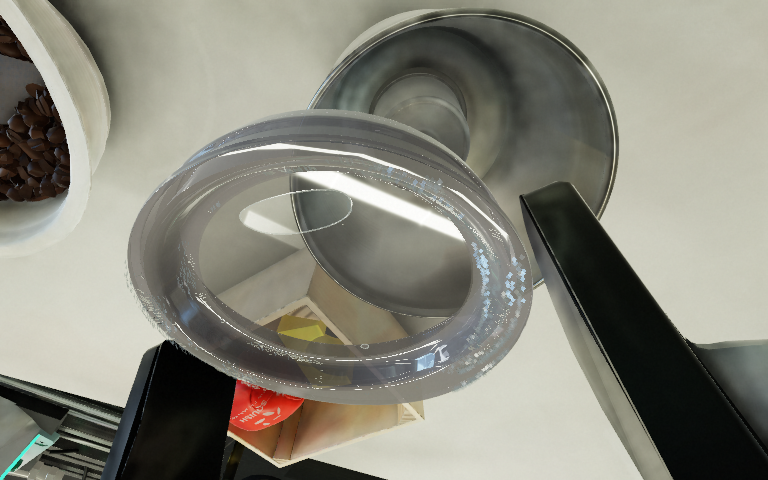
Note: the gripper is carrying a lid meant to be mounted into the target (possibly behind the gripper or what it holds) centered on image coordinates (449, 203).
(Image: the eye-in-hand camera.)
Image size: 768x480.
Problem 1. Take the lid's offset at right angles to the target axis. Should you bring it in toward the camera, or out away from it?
In toward the camera

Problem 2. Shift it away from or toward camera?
Toward

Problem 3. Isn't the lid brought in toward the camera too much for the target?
No

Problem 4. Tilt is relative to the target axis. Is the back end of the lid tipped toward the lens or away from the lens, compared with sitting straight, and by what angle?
Away from the lens, 10°

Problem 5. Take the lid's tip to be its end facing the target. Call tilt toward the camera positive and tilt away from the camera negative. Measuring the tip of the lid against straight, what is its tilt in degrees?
+10°

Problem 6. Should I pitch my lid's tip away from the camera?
Yes.

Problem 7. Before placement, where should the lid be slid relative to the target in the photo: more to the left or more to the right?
It should be slid more to the right.

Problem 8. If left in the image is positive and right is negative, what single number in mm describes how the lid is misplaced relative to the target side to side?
+27 mm
